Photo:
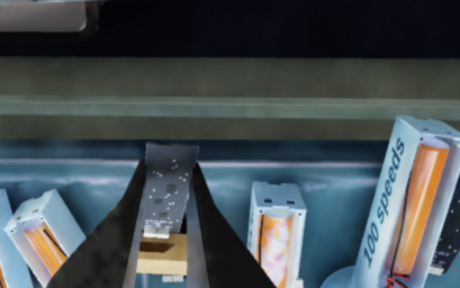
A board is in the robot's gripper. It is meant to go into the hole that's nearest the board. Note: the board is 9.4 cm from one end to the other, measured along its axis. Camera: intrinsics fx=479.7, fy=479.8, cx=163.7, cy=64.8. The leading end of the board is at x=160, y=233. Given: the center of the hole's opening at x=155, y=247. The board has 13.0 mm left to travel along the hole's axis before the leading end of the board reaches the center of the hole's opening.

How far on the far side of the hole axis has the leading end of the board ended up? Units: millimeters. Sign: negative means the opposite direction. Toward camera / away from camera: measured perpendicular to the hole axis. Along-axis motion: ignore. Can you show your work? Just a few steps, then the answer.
Leading end at x=160, y=233, hole at x=155, y=247
Gap along the axis ≈ 13.0 mm
Pushed straight in, it lands at x=160, y=242
Its miss has a component of 4.4 px to the far side
Scale that way ≈ 1.85 px/mm
Offset = 4.4 / 1.85 = 2.4 mm
Answer: 2.4
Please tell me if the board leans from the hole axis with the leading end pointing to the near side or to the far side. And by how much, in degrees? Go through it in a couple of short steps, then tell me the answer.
If it were straight, the board would be seen about 20° from end-on
It's seen about 19° from end-on
Its rear end leans 20 - 19 = 1° to the near side, so its leading end points to the far side
Answer: 1 degree to the far side
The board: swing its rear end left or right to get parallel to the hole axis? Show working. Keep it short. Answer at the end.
Leading end at x=160, y=233
50 mm back along its center line: x=166, y=196
If it were straight, that would be at x=157, y=194
The difference has a component of 8.7 px right
At about 2.25 px/mm, that's 8.7 / 2.25 = 3.9 mm
Its rear end leans asin(3.9 / 50) = 4° that way, so its leading end points left
Answer: Left
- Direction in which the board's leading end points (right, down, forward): [-0.06, 0.61, 0.79]
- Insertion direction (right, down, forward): [0.02, 0.63, 0.78]
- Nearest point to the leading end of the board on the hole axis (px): x=155, y=239
